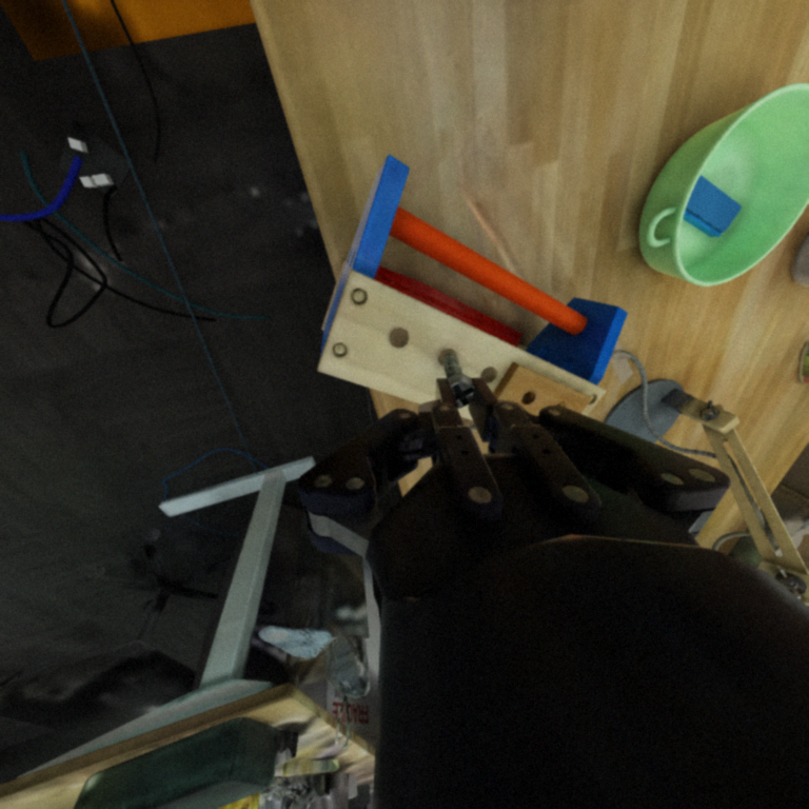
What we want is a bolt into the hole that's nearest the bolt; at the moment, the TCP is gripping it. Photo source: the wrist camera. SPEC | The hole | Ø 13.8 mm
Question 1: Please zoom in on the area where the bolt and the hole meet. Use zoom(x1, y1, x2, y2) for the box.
zoom(400, 290, 510, 400)
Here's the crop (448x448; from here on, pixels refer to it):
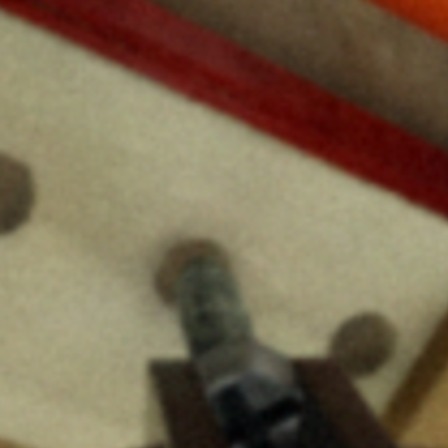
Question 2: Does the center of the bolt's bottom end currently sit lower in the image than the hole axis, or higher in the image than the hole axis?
higher
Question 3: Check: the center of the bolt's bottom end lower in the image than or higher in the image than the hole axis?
higher
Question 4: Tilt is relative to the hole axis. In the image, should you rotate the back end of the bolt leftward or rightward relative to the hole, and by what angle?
Rightward, 12°
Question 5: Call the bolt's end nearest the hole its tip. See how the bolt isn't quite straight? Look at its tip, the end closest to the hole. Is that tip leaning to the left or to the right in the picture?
Right
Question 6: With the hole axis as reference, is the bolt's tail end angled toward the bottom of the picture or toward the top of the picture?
down
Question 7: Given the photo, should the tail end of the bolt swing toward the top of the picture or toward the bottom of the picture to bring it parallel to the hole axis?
up
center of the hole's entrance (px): (194, 276)
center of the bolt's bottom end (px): (199, 273)
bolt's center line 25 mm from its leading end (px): (220, 339)
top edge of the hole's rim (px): (197, 239)
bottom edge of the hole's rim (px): (191, 312)
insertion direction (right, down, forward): [-0.21, -0.48, 0.85]
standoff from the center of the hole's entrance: 4.7 mm
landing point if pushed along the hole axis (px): (191, 264)
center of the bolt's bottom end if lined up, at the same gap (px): (202, 285)
